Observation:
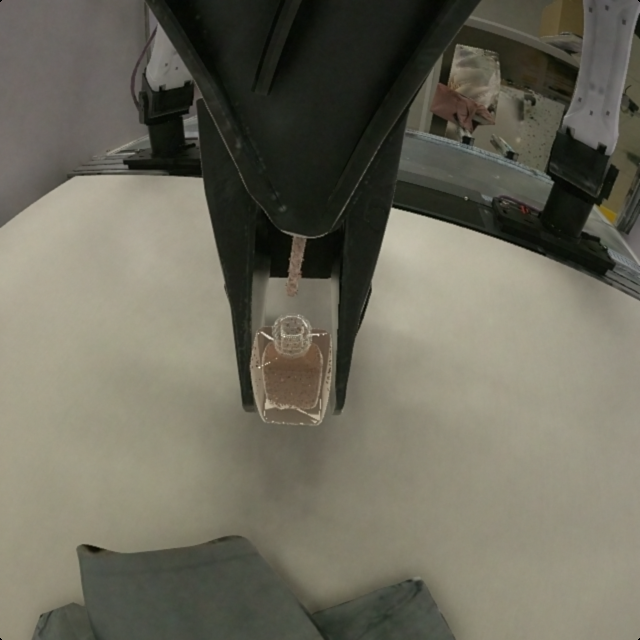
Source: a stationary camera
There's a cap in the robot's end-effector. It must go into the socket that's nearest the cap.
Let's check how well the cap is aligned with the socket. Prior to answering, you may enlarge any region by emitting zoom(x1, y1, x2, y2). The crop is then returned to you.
zoom(230, 240, 360, 370)
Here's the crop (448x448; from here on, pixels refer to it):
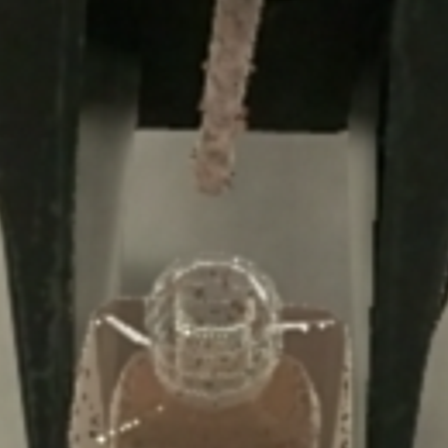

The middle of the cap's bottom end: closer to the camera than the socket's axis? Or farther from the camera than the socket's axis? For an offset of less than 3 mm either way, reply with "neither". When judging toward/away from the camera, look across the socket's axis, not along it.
farther

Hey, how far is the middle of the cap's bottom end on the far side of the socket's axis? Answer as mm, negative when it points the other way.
+11.9

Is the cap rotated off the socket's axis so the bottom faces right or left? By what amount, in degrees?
8° left

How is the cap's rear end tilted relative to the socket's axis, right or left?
right

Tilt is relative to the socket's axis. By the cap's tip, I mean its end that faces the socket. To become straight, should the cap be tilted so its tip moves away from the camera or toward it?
It should be tilted so its tip moves away from the camera.

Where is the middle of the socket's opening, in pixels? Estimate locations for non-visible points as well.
(214, 293)

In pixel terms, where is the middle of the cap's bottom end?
(212, 190)

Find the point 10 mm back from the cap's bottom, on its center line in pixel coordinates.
(226, 102)

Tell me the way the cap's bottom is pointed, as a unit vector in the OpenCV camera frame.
[-0.18, 0.71, 0.68]

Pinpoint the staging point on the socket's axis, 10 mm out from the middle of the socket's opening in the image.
(212, 208)

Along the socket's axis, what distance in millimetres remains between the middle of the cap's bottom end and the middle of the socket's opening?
1.0 mm

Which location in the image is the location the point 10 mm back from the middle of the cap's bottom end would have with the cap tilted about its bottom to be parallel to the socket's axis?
(211, 104)

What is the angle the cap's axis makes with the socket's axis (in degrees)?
8
